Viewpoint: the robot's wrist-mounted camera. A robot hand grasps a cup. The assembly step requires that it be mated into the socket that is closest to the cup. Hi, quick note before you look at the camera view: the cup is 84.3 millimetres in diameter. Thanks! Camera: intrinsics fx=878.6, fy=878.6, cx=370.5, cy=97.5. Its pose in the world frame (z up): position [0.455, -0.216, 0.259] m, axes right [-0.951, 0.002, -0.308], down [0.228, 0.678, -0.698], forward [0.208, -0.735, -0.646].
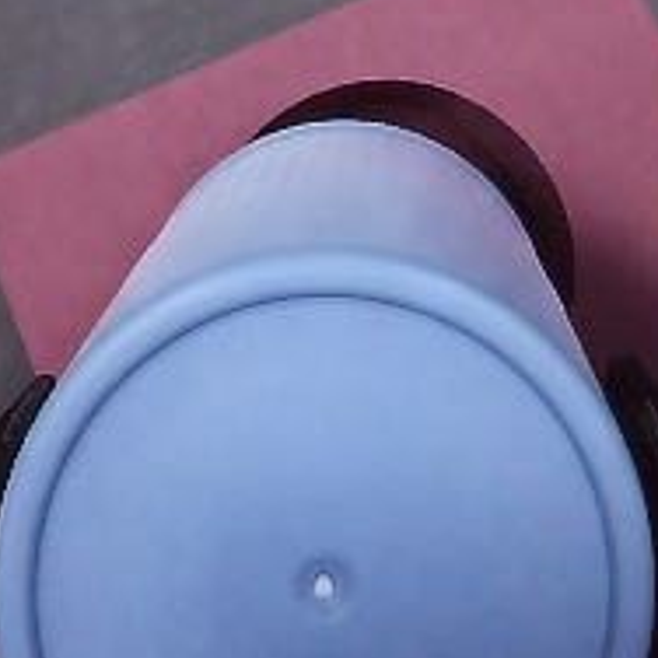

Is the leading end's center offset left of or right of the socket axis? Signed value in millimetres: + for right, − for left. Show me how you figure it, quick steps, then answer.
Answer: Leading end at (344, 324), socket at (388, 264)
Gap along the axis ≈ 18.2 mm
Pushed straight in, it lands at (344, 316)
Its miss has a component of 43.0 px left
Scale that way ≈ 4.38 px/mm
Offset = 43.0 / 4.38 = 9.8 mm
Final answer: -9.8

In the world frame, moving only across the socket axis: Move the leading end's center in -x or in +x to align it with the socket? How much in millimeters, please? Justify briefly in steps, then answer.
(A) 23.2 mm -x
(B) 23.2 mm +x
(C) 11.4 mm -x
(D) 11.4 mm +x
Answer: Move right ≈ 9.8 mm, along [-0.94, -0.01, -0.33]
Move down in the image ≈ -11.6 mm, along [0.19, 0.79, -0.59]
x: 9.8 × -0.94 + -11.6 × 0.19 = -11.4 mm
Final answer: C

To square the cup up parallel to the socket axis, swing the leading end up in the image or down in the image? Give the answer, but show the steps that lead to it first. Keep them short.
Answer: Leading end at (344, 324)
50 mm back along its center line: (338, 394)
If it were straight, that would be at (343, 356)
The difference has a component of 38.3 px down in the image
At about 6.91 px/mm, that's 38.3 / 6.91 = 5.5 mm
Its tail end leans asin(5.5 / 50) = 6° that way, so its leading end points up in the image
Final answer: down

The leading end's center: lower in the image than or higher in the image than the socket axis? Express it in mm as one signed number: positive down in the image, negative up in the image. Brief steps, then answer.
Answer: Leading end at (344, 324), socket at (388, 264)
Gap along the axis ≈ 18.2 mm
Pushed straight in, it lands at (344, 316)
Its miss has a component of 51.7 px down in the image
Scale that way ≈ 4.48 px/mm
Offset = 51.7 / 4.48 = 11.5 mm
Final answer: 11.5

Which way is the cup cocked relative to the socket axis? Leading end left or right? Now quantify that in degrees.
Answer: right, 1 degree

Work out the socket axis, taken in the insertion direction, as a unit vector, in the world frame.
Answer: [0.27, -0.62, -0.74]

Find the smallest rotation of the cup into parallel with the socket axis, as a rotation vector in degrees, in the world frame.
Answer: [6, -1, 3]

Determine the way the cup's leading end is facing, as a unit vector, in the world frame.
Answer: [0.23, -0.70, -0.67]
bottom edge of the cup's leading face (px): (344, 532)
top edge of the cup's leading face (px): (345, 120)
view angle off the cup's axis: 12 degrees
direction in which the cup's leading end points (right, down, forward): [-0.01, 0.05, 1.00]
